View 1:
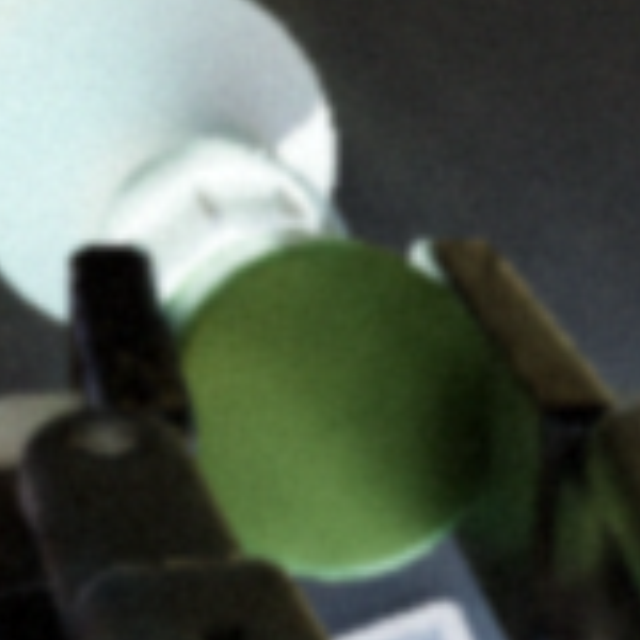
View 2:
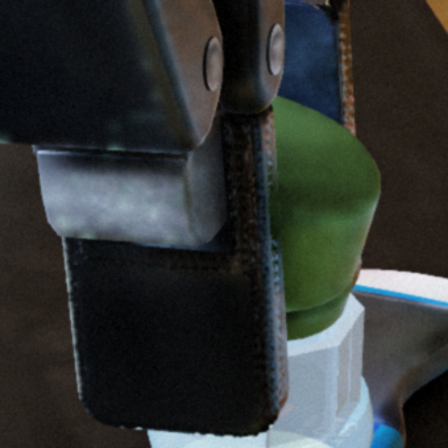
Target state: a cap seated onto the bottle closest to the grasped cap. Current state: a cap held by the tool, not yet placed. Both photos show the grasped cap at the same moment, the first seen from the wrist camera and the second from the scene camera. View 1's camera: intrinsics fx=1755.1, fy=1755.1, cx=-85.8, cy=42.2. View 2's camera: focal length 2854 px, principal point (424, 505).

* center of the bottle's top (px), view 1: (254, 324)
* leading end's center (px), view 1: (296, 383)
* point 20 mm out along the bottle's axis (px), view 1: (306, 405)
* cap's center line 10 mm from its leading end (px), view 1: (319, 400)
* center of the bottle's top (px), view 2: (264, 307)
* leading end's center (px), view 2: (226, 270)
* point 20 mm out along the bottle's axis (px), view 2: (267, 148)
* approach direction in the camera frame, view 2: [-0.05, 0.82, 0.57]
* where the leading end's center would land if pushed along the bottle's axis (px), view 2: (225, 313)
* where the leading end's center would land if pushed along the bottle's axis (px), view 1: (282, 362)

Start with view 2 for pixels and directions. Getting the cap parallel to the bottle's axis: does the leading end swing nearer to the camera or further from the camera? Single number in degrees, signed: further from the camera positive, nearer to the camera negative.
-1

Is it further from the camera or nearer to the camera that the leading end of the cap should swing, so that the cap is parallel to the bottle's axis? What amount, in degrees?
1° nearer

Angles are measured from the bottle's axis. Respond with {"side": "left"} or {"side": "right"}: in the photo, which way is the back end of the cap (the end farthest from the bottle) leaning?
{"side": "right"}

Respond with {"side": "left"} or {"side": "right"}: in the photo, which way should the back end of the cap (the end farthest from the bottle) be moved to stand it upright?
{"side": "left"}

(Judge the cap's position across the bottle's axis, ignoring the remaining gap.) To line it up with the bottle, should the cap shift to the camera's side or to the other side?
the other side

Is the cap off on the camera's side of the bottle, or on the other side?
the camera's side

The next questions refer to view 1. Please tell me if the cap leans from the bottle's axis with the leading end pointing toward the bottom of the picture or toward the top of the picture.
down

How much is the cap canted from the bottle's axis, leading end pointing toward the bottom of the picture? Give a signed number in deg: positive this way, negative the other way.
13
